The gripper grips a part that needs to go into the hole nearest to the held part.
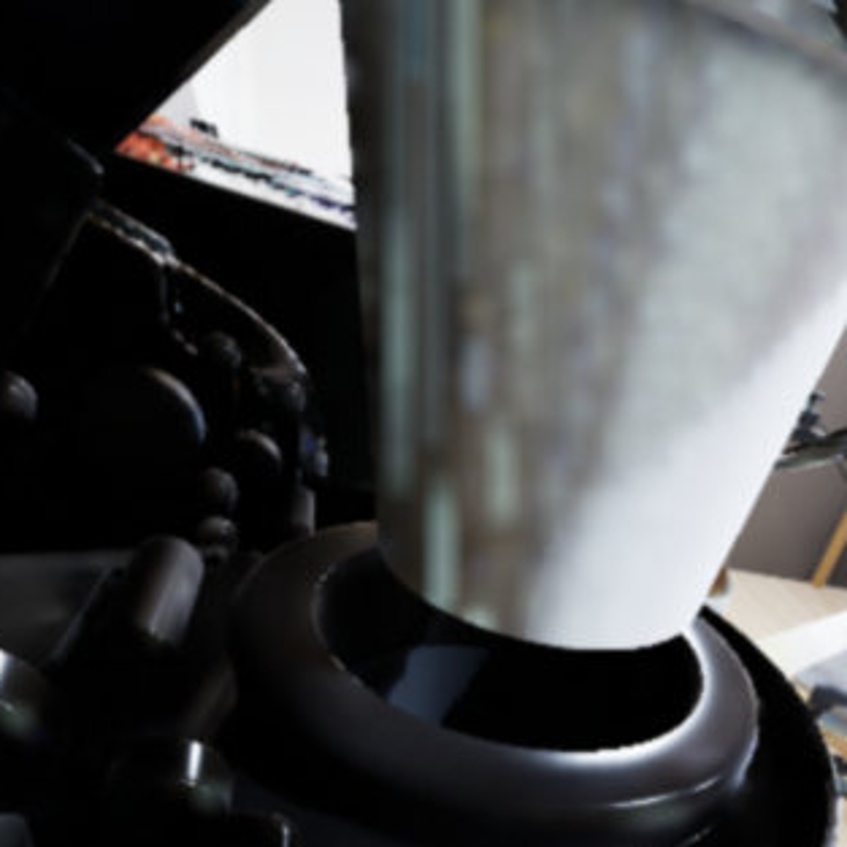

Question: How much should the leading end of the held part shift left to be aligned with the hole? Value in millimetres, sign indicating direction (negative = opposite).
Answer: 0.9

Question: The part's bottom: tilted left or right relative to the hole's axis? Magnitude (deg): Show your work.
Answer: Bottom at (546, 561)
30 mm back along its center line: (612, 246)
If it were straight, that would be at (625, 251)
The difference has a component of 13.5 px left
At about 11.62 px/mm, that's 13.5 / 11.62 = 1.2 mm
Its upper end leans asin(1.2 / 30) = 2° that way, so its bottom points right
=> 2° right

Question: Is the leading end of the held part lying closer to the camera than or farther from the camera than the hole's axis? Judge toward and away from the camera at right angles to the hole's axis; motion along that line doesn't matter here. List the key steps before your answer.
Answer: Bottom at (546, 561), hole at (522, 626)
Gap along the axis ≈ 9.8 mm
Pushed straight in, it lands at (527, 635)
Its miss has a component of 7.9 px closer to the camera
Scale that way ≈ 3.9 px/mm
Offset = 7.9 / 3.9 = 2.0 mm
=> closer

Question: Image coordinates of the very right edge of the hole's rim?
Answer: (699, 673)
